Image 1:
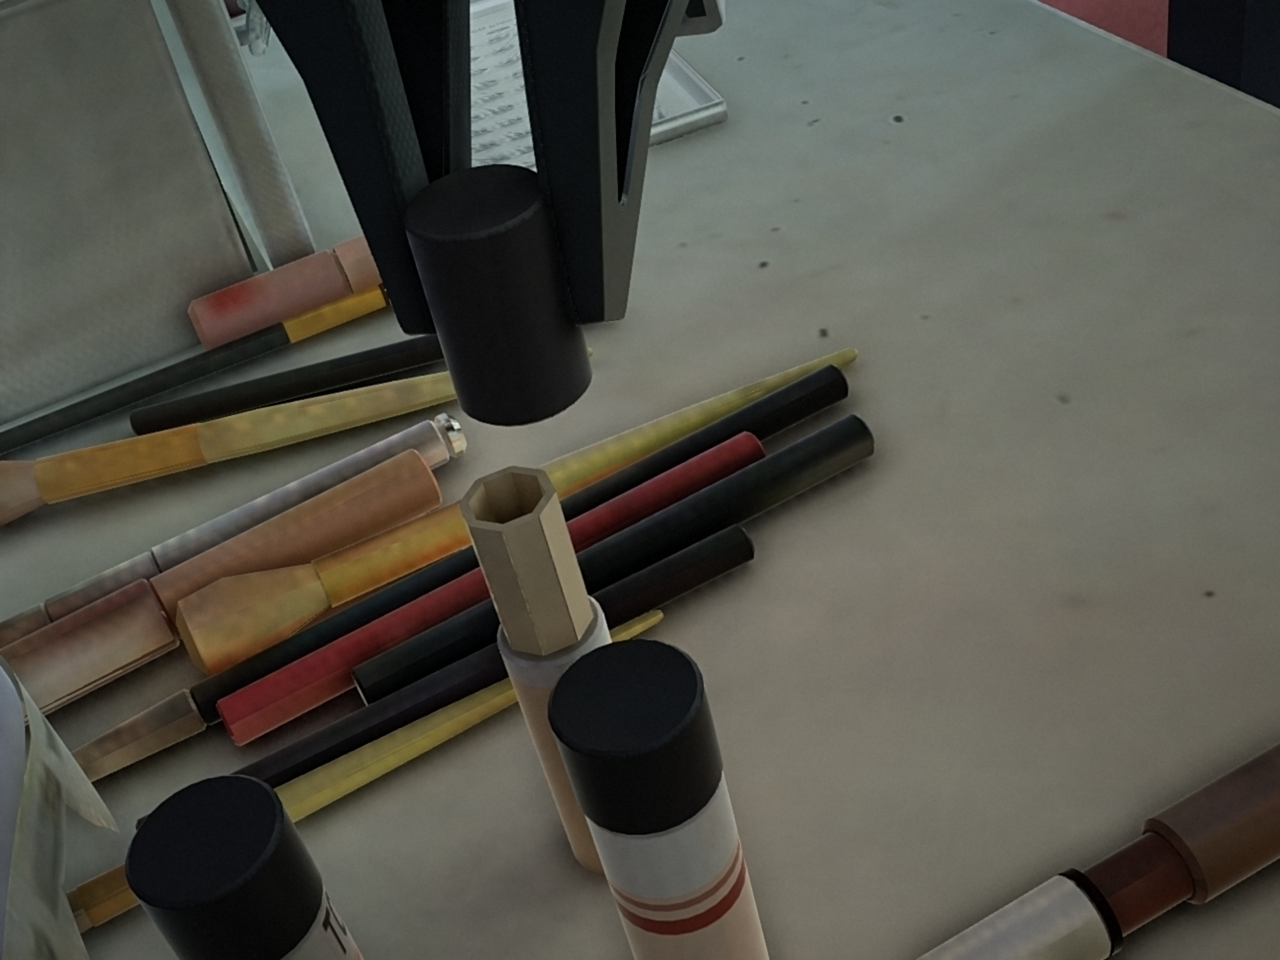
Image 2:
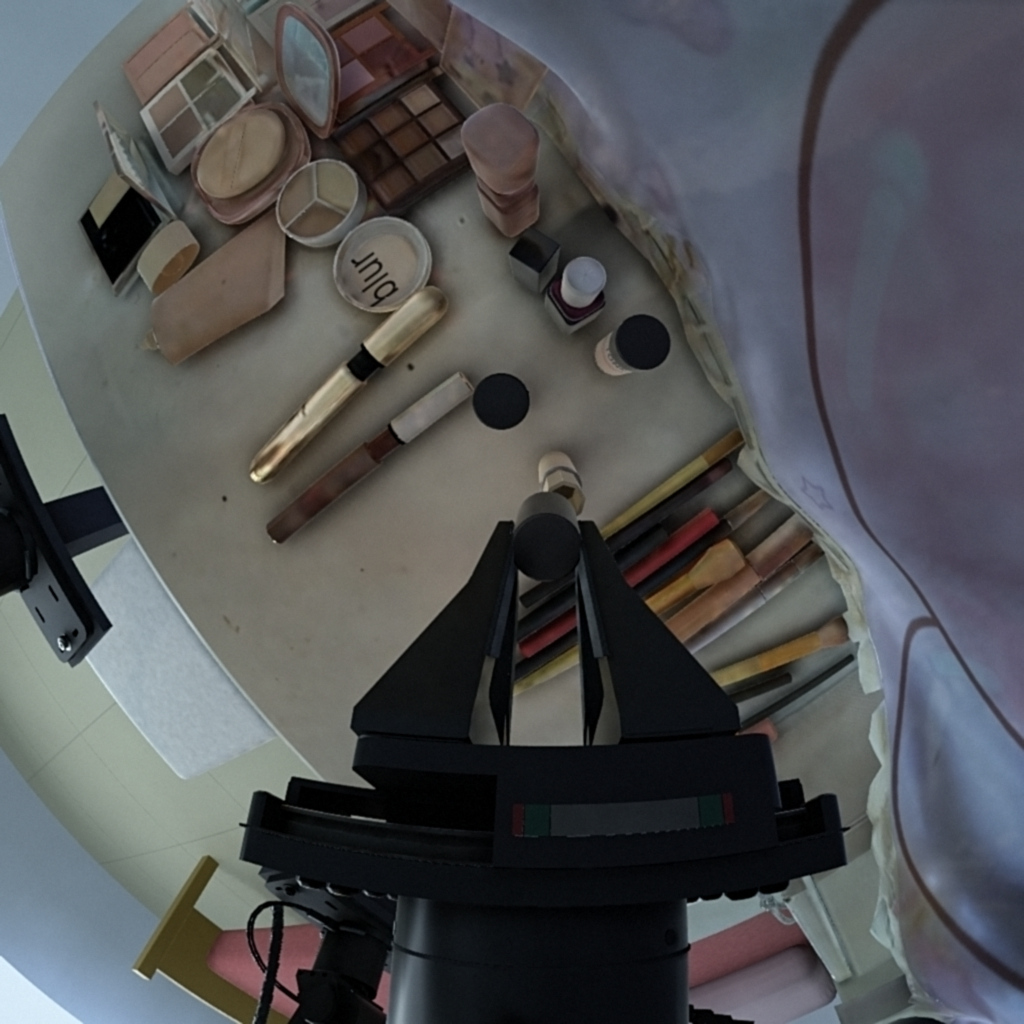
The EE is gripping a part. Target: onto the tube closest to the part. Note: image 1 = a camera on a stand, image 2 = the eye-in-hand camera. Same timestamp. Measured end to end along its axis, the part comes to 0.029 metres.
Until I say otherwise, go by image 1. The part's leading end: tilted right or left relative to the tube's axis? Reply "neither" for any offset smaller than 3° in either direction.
neither
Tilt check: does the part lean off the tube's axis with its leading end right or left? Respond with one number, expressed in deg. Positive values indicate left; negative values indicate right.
1
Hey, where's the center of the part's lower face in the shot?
(526, 387)
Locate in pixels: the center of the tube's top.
(507, 497)
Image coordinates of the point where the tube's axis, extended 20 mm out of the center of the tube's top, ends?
(470, 384)
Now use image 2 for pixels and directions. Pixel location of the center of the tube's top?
(564, 501)
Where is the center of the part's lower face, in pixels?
(546, 520)
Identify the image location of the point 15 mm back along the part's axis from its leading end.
(546, 533)
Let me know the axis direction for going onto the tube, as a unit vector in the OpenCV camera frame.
[0.05, -0.23, 0.97]
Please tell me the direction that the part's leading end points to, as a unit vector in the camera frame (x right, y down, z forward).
[0.07, -0.24, 0.97]
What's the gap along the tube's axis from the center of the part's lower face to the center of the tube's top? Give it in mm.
17 mm
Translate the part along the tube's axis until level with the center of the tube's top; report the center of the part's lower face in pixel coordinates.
(545, 507)
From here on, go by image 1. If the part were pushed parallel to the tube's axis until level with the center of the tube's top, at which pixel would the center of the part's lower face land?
(555, 484)
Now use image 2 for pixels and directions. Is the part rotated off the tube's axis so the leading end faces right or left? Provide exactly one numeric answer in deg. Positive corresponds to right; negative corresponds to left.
1
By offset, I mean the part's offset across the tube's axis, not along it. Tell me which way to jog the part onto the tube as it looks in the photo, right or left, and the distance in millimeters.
Right, 7 millimeters
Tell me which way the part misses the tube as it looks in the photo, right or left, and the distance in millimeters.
Left, 7 millimeters
